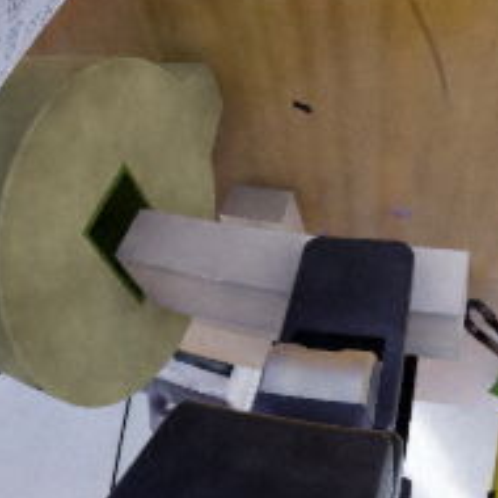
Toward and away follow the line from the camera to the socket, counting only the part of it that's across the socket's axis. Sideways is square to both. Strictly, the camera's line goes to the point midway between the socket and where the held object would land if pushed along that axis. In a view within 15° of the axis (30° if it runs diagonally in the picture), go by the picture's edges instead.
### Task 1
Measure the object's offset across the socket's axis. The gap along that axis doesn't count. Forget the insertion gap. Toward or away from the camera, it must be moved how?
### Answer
Toward the camera
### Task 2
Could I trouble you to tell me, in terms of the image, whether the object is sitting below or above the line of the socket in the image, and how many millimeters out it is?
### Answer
Below, 4.5 mm
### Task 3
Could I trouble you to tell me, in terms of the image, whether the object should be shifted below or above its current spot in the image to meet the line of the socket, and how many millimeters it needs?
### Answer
Above, 4.5 mm
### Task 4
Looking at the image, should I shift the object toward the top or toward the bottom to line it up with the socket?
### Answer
Shift it toward the top of the image.
